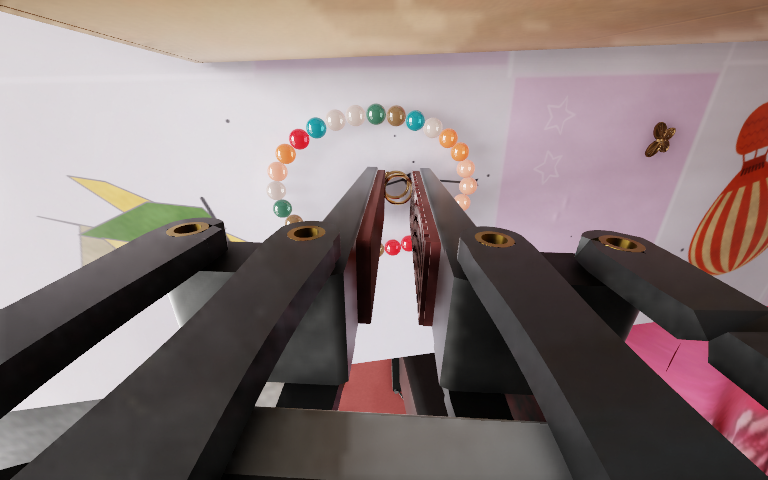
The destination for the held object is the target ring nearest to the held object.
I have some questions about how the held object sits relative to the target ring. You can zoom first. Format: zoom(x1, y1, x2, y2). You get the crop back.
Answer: zoom(350, 130, 450, 230)
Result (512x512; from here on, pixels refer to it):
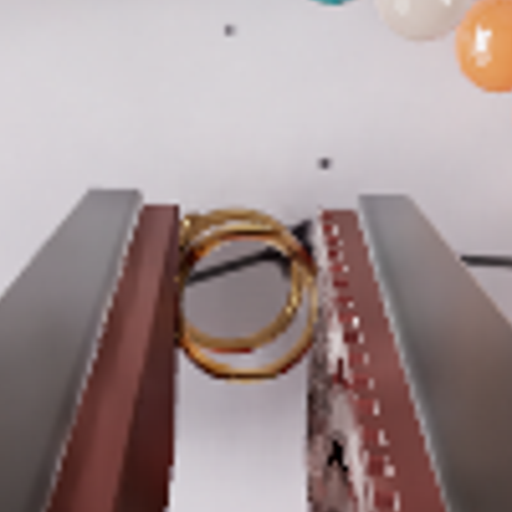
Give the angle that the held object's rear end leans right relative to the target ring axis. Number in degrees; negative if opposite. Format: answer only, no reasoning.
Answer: -10
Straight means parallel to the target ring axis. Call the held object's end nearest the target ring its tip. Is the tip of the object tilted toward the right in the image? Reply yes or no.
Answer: yes
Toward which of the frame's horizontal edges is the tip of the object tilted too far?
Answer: Toward the bottom edge
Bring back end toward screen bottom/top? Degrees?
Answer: Toward screen bottom, 11°
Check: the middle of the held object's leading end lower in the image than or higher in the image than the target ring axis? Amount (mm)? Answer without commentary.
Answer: 0.0 mm
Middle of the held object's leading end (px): (249, 301)
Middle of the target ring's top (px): (232, 281)
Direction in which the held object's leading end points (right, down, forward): [0.04, -0.23, 0.97]
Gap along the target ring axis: 6.8 mm
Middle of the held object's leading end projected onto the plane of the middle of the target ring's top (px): (235, 281)
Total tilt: 15°
